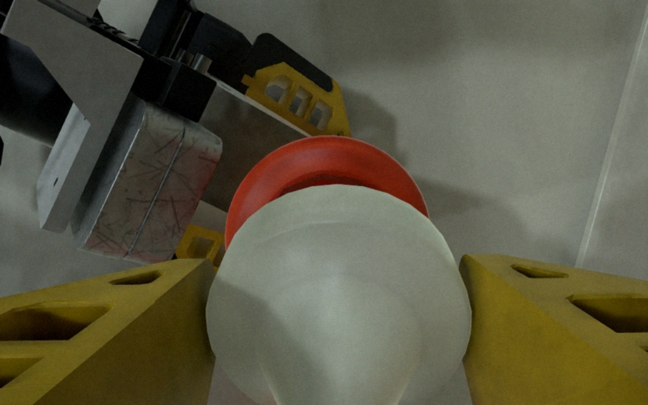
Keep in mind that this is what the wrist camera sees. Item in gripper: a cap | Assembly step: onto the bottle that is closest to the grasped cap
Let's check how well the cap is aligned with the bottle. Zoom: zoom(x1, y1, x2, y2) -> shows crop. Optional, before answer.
zoom(60, 5, 460, 405)
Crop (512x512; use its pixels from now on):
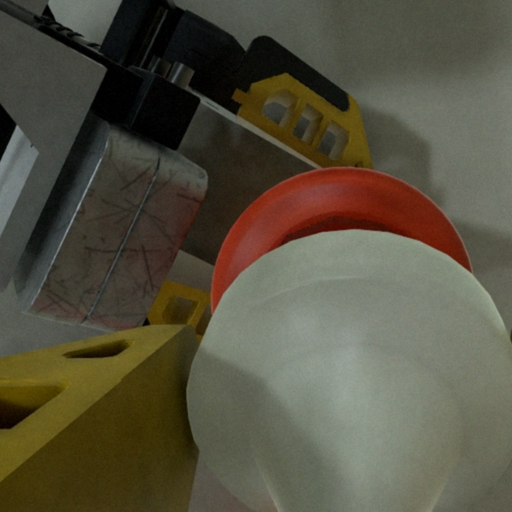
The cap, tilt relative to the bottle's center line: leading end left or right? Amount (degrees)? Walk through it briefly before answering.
Leading end at [355, 362]
20 mm back along its center line: [353, 475]
If it were straight, that would be at [365, 415]
The difference has a component of 11.0 px left
At about 9.64 px/mm, that's 11.0 / 9.64 = 1.1 mm
Its tail end leans asin(1.1 / 20) = 3° that way, so its leading end points right
Final answer: 3° right
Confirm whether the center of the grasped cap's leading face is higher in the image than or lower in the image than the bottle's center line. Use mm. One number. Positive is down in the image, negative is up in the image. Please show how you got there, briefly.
Leading end at [355, 362], bottle at [345, 312]
Gap along the axis ≈ 27.0 mm
Pushed straight on, it lands at [347, 322]
Its miss has a component of 10.2 px down in the image
Scale that way ≈ 5.46 px/mm
Offset = 10.2 / 5.46 = 1.9 mm
Final answer: +1.9
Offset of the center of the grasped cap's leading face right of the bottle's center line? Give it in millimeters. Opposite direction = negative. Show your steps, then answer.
Leading end at [355, 362], bottle at [345, 312]
Gap along the axis ≈ 27.0 mm
Pushed straight on, it lands at [347, 322]
Its miss has a component of 2.3 px right
Scale that way ≈ 5.53 px/mm
Offset = 2.3 / 5.53 = 0.4 mm
Final answer: +0.4
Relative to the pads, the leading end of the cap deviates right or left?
right
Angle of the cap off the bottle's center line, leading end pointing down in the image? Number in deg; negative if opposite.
-20
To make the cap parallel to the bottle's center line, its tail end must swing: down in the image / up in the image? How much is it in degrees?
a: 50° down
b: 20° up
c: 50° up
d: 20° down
b
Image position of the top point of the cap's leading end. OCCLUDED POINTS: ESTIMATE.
[355, 225]
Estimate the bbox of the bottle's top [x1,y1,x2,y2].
[250, 217, 439, 404]
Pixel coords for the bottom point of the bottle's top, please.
[345, 405]
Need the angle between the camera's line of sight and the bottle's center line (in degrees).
11
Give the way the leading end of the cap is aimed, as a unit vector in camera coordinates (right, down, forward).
[0.04, -0.42, 0.91]
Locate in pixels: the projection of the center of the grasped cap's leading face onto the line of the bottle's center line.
[352, 349]
